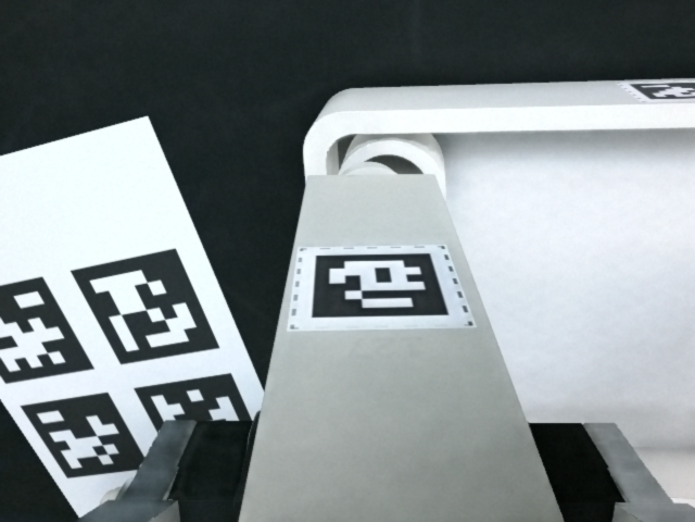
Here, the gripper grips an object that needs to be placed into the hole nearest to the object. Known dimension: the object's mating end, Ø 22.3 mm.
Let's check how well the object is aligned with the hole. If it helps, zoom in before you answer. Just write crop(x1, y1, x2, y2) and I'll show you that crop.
crop(230, 90, 500, 360)
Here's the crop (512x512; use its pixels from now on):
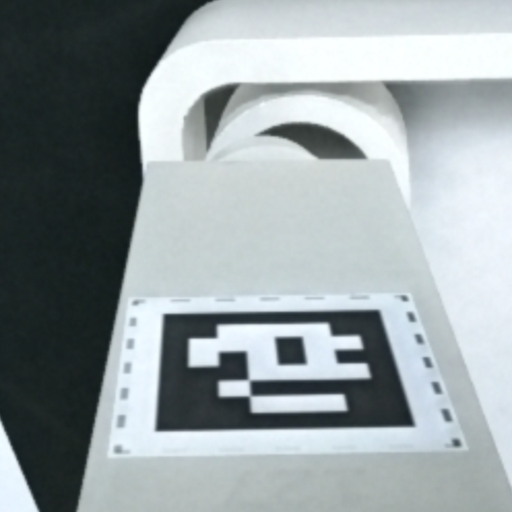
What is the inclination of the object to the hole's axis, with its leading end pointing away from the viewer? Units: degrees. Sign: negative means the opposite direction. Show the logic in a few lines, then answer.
If it were straight, the object would be seen about 22° from end-on
It's seen about 21° from end-on
Its tail end leans 22 - 21 = 1° toward the viewer, so its leading end points away from the viewer
=> 1
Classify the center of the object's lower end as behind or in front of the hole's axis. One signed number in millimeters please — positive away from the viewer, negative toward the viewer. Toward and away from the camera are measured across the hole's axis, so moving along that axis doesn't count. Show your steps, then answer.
Leading end at (262, 198), hole at (300, 198)
Gap along the axis ≈ 6.1 mm
Pushed straight in, it lands at (266, 183)
Its miss has a component of 8.3 px toward the viewer
Scale that way ≈ 6.07 px/mm
Offset = 8.3 / 6.07 = 1.4 mm
=> -1.4
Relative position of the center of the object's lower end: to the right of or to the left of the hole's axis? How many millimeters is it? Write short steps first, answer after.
Leading end at (262, 198), hole at (300, 198)
Gap along the axis ≈ 6.1 mm
Pushed straight in, it lands at (266, 183)
Its miss has a component of 36.8 px to the left
Scale that way ≈ 6.48 px/mm
Offset = 36.8 / 6.48 = 5.7 mm
=> Left, 5.7 mm
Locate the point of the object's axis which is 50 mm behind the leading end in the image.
(273, 361)
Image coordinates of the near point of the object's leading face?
(274, 133)
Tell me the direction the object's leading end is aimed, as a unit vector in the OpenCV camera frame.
[0.01, -0.46, 0.89]
